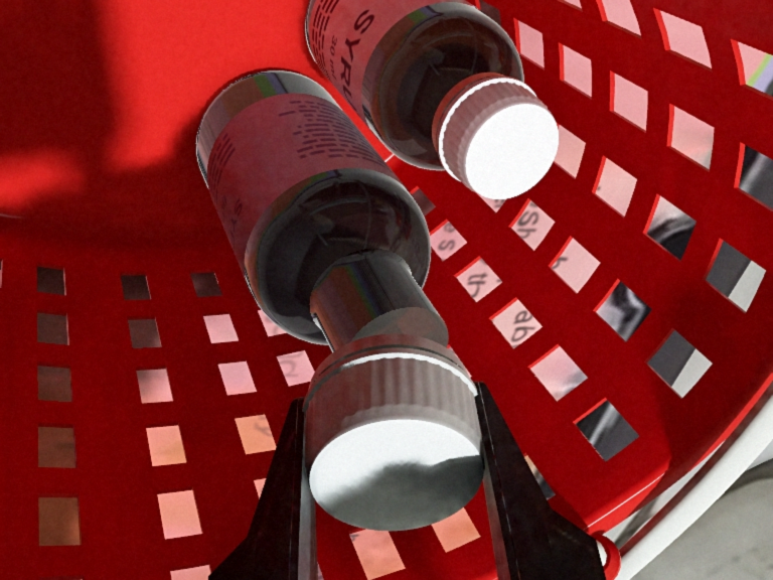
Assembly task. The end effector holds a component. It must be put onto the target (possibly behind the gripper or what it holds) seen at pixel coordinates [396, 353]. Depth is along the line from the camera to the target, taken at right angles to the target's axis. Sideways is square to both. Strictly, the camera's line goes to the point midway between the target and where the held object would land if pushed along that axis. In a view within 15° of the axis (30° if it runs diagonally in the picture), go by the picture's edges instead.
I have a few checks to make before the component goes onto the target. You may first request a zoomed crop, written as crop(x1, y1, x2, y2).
crop(180, 220, 510, 550)
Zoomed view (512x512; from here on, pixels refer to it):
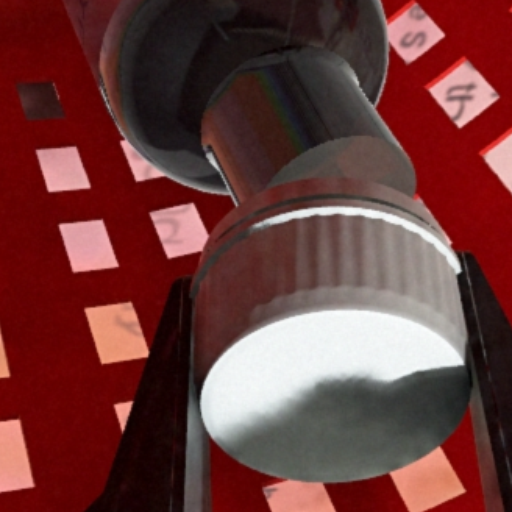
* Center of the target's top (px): (335, 207)
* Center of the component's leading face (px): (324, 269)
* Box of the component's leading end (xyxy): [198, 174, 451, 352]
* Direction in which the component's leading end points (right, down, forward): [-0.06, -0.62, 0.78]
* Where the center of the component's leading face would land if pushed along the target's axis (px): (288, 202)

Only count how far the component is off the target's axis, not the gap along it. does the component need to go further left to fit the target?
no

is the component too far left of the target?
yes

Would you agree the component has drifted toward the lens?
Yes

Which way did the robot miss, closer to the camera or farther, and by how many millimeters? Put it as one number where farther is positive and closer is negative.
-5.0 mm
